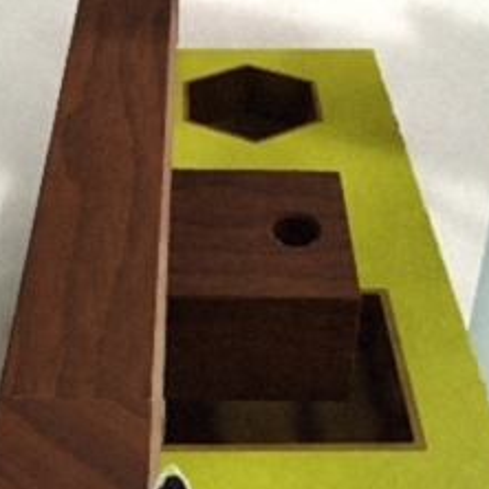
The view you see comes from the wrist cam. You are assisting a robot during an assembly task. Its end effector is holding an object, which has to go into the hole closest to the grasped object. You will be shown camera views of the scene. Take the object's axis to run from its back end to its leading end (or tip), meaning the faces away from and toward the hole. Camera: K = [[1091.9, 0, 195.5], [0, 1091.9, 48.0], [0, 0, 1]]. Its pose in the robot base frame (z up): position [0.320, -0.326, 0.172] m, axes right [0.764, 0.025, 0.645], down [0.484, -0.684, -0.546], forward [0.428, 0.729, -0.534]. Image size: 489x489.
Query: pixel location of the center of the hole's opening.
[279, 362]

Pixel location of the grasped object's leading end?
[234, 328]

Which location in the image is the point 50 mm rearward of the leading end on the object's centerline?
[247, 48]

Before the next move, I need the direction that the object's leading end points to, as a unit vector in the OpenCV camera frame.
[-0.02, 0.86, 0.52]

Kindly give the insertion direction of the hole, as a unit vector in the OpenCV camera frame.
[0.00, 0.88, 0.47]

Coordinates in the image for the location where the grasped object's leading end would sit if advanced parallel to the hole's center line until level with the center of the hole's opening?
[233, 344]

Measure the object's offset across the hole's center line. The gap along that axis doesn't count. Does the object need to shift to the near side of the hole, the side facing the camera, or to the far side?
near

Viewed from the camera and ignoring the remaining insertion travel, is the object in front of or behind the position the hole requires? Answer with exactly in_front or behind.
behind

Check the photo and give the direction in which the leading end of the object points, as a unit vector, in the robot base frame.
[0.62, -0.21, -0.75]

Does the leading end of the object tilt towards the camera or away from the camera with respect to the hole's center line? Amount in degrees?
away, 3°

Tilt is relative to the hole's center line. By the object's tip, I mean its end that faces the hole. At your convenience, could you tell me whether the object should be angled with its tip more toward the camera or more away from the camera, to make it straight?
Toward

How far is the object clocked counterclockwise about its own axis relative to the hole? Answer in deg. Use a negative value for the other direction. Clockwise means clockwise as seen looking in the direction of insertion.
-1

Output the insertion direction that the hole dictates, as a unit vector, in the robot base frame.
[0.62, -0.26, -0.74]

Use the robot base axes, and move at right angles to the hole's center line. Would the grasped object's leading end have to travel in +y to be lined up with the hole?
no

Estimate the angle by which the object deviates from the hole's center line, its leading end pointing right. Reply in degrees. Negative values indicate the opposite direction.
-1
